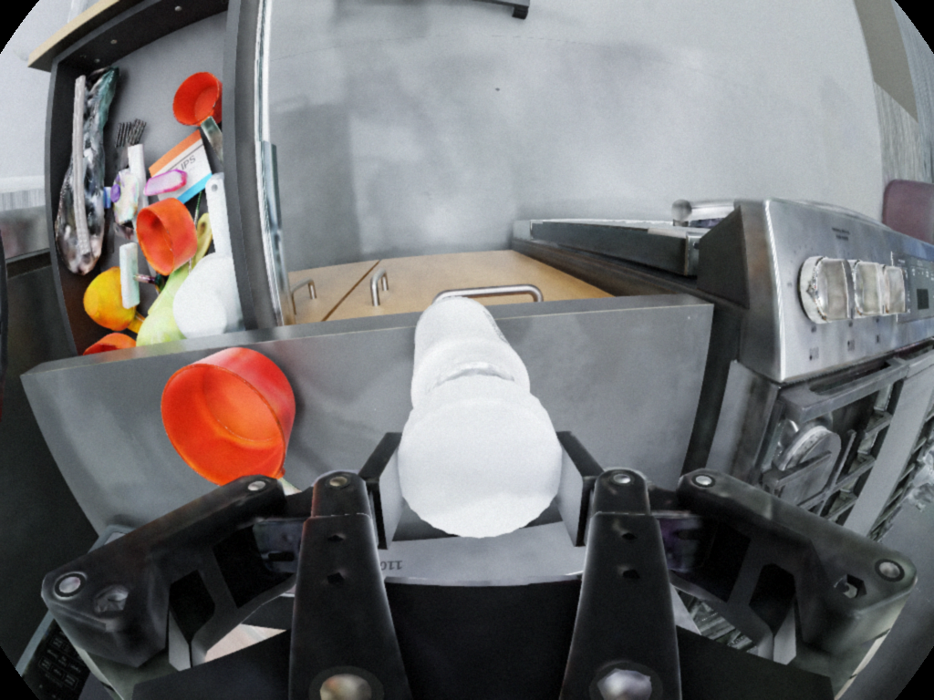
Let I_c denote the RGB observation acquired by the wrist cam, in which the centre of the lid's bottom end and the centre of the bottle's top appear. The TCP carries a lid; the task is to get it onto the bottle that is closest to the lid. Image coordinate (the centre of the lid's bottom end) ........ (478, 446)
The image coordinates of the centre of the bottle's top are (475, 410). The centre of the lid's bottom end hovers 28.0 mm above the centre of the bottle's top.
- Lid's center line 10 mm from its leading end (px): (479, 461)
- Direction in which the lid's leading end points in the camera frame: [0.00, -0.25, 0.97]
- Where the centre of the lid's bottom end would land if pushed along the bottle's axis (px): (469, 407)
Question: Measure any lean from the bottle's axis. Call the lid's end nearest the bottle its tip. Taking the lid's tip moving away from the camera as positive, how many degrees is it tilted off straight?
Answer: 7.1°
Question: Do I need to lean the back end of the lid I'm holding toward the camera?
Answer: No.
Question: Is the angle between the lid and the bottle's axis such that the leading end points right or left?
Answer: Right
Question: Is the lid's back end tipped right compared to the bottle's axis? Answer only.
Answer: No
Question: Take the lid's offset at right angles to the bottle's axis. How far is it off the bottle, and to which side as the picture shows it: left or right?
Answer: 2 mm to the left
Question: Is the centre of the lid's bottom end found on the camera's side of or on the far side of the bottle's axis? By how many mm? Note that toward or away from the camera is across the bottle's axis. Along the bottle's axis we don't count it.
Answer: 2 mm to the camera's side
